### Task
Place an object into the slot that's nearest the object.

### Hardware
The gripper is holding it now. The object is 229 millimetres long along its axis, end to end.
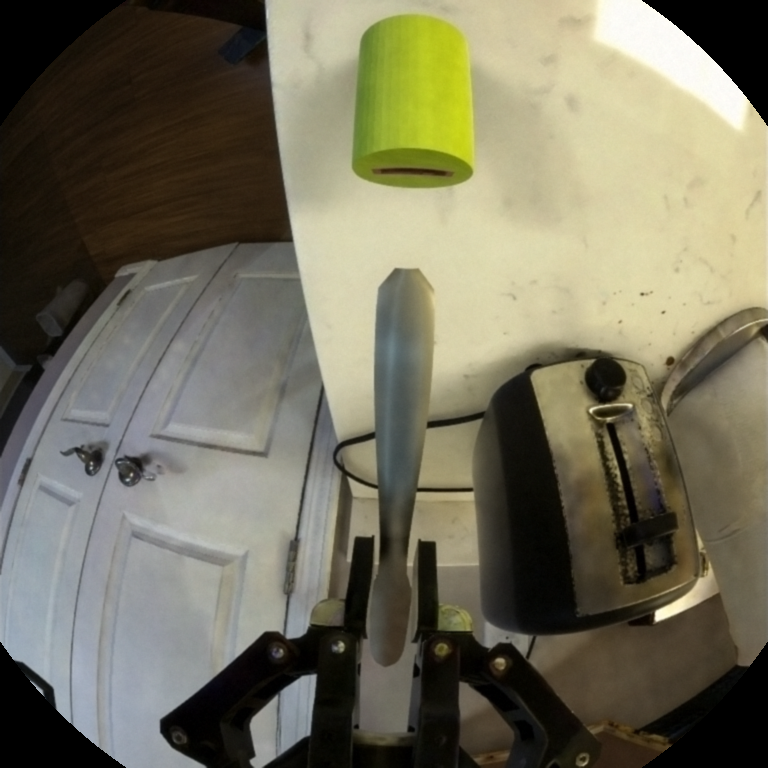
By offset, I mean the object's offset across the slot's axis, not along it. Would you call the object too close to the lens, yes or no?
No
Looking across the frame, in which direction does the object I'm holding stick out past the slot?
To the left.
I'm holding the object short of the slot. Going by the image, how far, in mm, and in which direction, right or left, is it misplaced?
1 mm, left
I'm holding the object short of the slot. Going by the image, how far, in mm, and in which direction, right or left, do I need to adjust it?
1 mm, right
